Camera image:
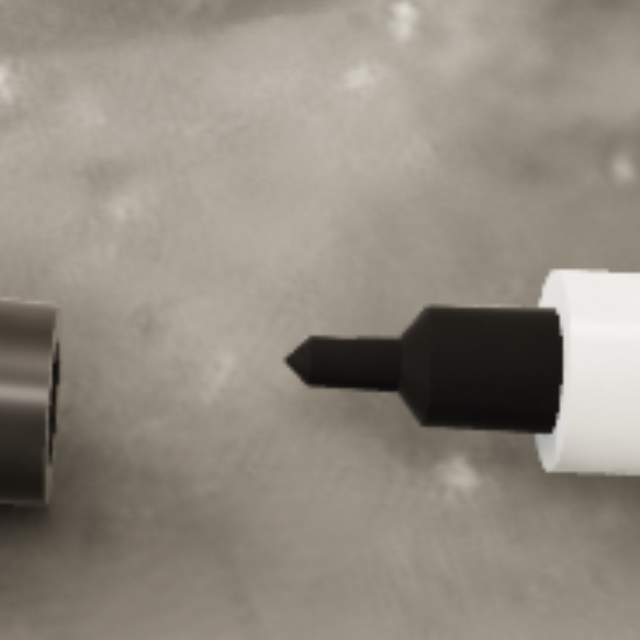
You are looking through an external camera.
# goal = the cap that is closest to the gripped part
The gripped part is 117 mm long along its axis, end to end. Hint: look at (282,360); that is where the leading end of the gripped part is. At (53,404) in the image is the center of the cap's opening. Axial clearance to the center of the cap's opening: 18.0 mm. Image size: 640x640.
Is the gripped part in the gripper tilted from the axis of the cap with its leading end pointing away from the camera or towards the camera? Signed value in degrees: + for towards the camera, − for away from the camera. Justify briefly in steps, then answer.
Leading end at (282,360)
20 mm back along its center line: (538,370)
If it were straight, that would be at (540,376)
The difference has a component of 1.7 px away from the camera
At about 1.69 px/mm, that's 1.7 / 1.69 = 1.0 mm
Its back end leans asin(1.0 / 20) = 3° that way, so its leading end points towards the camera
=> +3
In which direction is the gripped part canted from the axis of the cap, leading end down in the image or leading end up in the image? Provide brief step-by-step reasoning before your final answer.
Leading end at (282,360)
20 mm back along its center line: (538,370)
If it were straight, that would be at (540,376)
The difference has a component of 6.9 px up in the image
At about 12.8 px/mm, that's 6.9 / 12.8 = 0.5 mm
Its back end leans asin(0.5 / 20) = 1° that way, so its leading end points down in the image
=> Down
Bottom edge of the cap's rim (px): (48,470)
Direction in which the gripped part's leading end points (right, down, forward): [-1.00, -0.04, 0.03]
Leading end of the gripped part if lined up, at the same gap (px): (277,419)
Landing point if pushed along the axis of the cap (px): (54,345)
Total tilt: 3°
